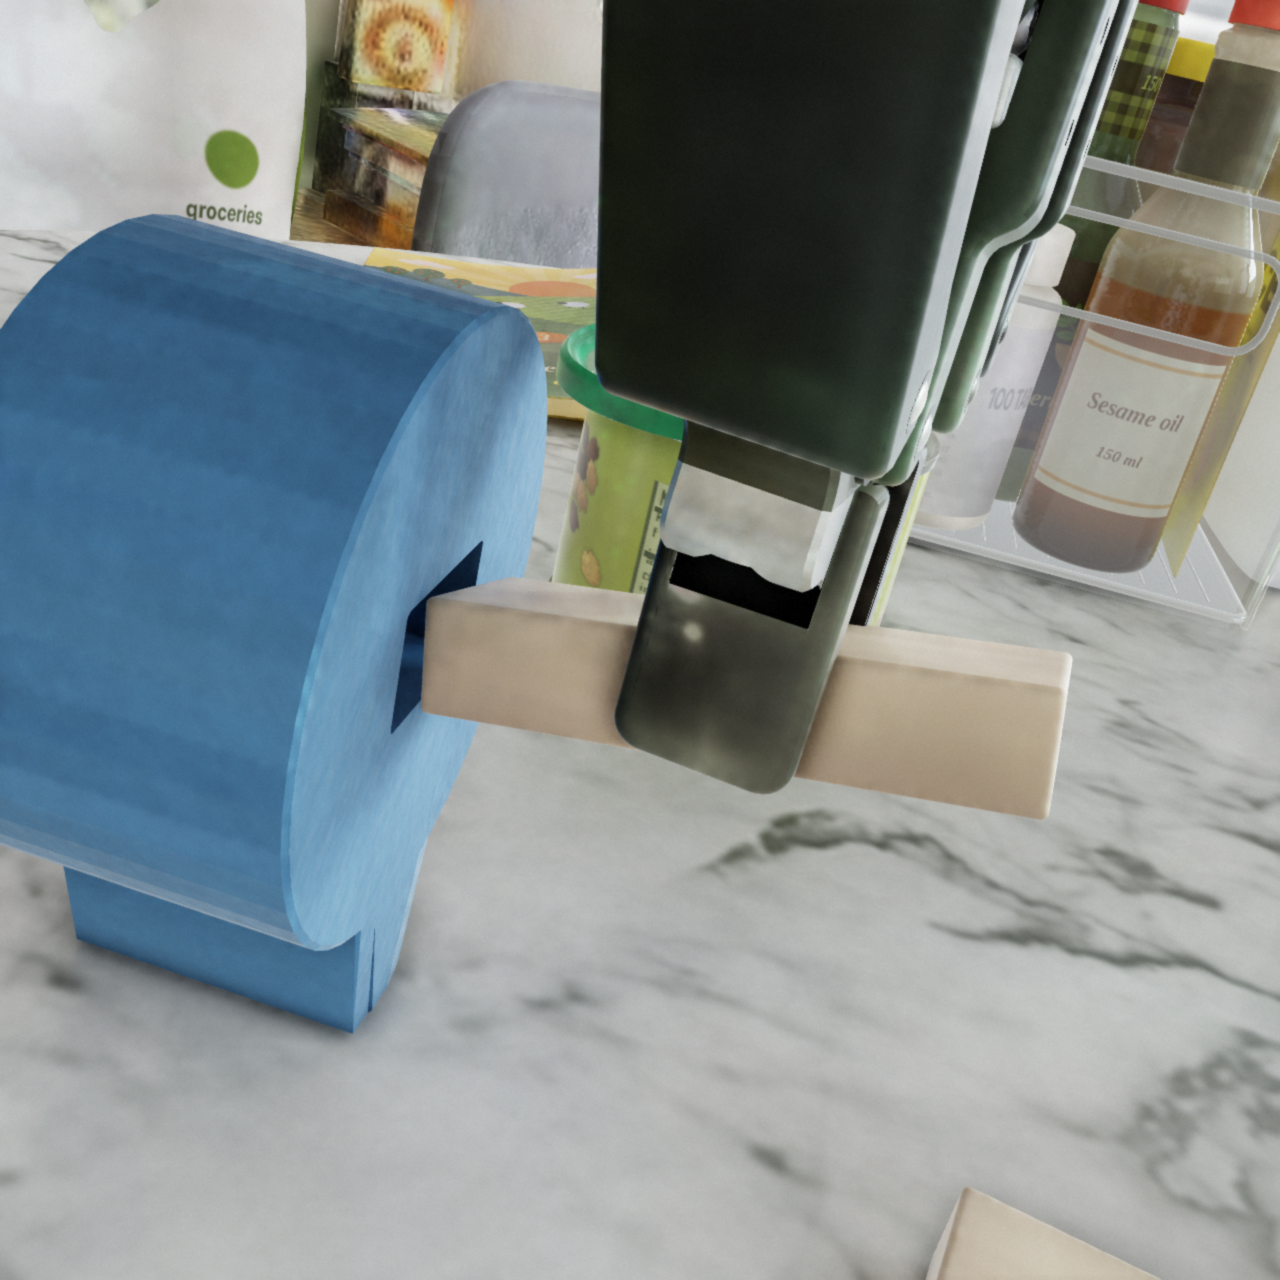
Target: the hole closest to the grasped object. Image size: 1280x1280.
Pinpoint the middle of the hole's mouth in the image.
[439, 632]

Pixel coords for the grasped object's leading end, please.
[465, 640]

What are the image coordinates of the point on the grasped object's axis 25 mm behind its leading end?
[645, 667]

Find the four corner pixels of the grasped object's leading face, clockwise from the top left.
[424, 596], [508, 575], [501, 677], [417, 713]

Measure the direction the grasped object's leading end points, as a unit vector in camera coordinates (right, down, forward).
[-0.94, -0.14, 0.31]

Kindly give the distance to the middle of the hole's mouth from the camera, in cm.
18.1 cm

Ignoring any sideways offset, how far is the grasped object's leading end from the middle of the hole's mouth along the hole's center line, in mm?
3.7 mm

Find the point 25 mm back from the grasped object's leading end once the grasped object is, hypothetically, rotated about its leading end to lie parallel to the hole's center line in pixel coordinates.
[646, 695]

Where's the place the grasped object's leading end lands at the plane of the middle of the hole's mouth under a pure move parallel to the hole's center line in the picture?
[439, 632]

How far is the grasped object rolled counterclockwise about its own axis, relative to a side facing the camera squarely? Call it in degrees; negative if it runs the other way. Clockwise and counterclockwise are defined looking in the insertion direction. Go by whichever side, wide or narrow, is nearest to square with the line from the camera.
12.6

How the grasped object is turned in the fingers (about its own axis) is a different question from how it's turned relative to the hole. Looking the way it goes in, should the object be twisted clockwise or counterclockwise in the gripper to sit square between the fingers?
It should be twisted counterclockwise in the gripper.

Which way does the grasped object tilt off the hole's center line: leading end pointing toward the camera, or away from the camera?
Away

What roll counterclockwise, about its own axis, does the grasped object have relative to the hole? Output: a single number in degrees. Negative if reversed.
-13.2

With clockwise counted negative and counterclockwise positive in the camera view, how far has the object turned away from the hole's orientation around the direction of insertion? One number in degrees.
-13.2°

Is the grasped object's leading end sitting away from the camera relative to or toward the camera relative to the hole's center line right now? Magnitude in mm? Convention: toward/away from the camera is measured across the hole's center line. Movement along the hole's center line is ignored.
0.0 mm
